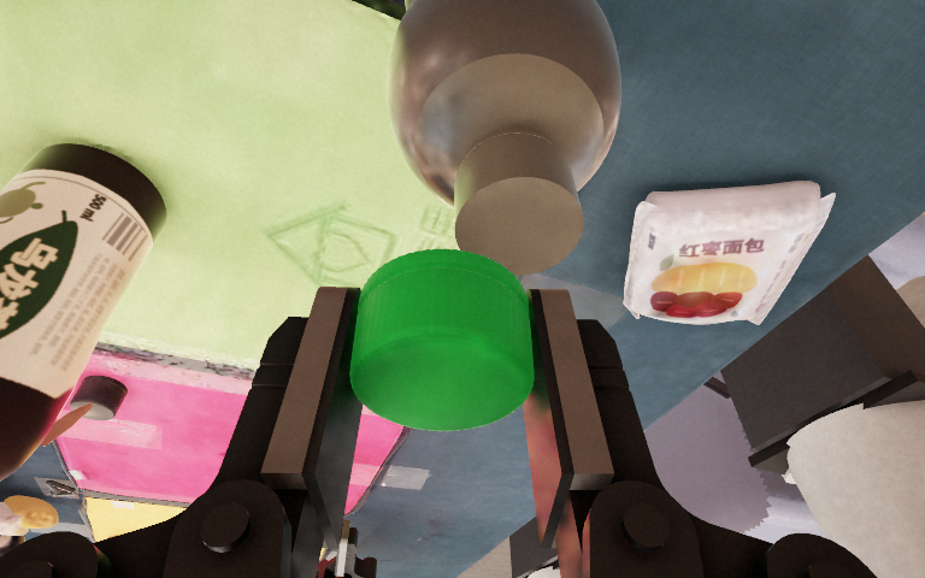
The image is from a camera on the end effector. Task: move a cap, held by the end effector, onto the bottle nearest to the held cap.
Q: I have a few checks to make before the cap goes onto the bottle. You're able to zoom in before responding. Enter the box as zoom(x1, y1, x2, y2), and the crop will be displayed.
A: zoom(140, 70, 640, 570)
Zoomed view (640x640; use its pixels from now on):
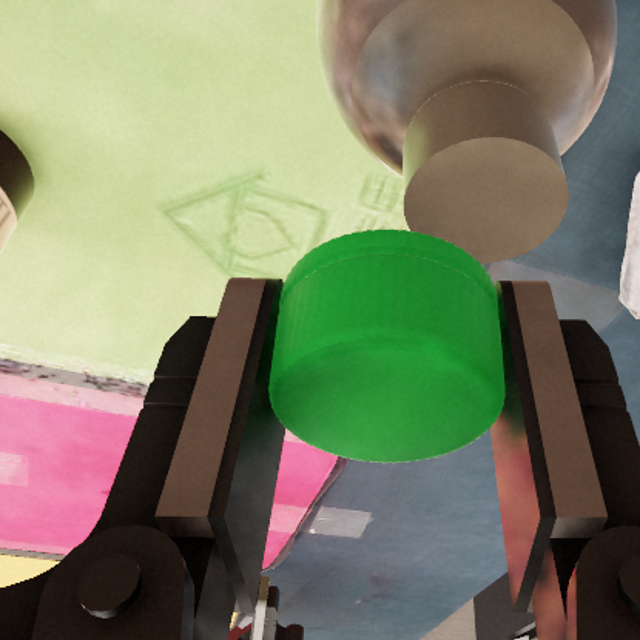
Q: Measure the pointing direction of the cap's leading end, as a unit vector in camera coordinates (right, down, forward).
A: [0.00, -0.73, 0.68]
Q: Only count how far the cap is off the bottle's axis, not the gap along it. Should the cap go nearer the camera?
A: Yes
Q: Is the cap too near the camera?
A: No
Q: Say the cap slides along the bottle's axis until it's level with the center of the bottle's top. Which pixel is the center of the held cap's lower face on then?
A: (391, 224)
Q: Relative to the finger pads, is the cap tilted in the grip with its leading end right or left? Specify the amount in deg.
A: 0 deg
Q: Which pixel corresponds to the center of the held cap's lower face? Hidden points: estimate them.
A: (389, 304)
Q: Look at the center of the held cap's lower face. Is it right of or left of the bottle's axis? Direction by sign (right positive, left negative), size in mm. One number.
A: -14.9
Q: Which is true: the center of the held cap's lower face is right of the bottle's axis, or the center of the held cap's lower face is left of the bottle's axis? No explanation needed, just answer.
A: left
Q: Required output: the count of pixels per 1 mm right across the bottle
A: 6.4
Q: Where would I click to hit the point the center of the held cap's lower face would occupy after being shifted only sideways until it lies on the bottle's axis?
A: (495, 286)
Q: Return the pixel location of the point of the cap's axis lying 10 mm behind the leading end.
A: (388, 361)
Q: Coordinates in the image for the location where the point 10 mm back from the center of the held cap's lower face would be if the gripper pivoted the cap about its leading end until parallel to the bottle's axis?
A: (388, 361)
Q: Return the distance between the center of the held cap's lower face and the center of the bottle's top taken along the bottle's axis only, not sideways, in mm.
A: 16.9
